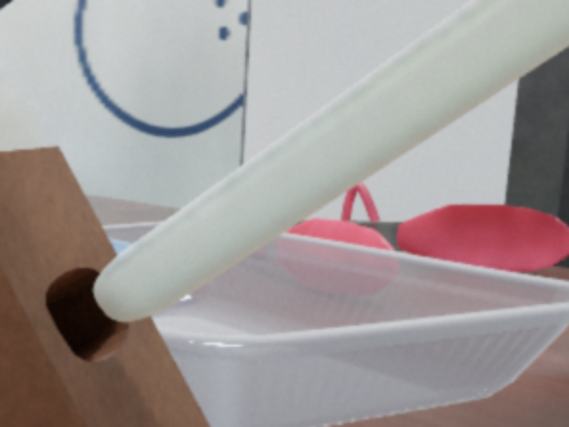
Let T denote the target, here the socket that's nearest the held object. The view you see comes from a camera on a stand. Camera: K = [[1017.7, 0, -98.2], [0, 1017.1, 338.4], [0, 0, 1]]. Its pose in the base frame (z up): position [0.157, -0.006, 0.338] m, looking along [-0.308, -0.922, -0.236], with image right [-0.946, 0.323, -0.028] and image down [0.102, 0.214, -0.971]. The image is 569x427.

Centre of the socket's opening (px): x=90, y=313
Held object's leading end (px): x=107, y=305
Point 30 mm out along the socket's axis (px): x=327, y=187
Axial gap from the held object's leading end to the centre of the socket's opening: 3.1 mm
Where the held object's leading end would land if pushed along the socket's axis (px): x=85, y=317
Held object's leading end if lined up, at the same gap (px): x=112, y=301
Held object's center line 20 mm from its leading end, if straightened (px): x=264, y=222
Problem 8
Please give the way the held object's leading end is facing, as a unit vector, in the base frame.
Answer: [0.48, -0.63, -0.61]
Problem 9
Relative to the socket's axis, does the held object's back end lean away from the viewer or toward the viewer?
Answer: Toward
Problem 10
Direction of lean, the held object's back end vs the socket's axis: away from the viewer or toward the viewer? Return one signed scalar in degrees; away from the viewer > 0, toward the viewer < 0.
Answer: -3
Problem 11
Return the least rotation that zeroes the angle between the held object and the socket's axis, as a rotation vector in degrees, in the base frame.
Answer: [-4, -5, 2]
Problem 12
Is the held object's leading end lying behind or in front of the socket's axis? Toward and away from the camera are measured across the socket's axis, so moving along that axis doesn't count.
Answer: In front
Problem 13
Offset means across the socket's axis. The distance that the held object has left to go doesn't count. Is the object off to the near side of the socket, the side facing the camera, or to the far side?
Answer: near
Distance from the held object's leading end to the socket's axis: 1.9 mm
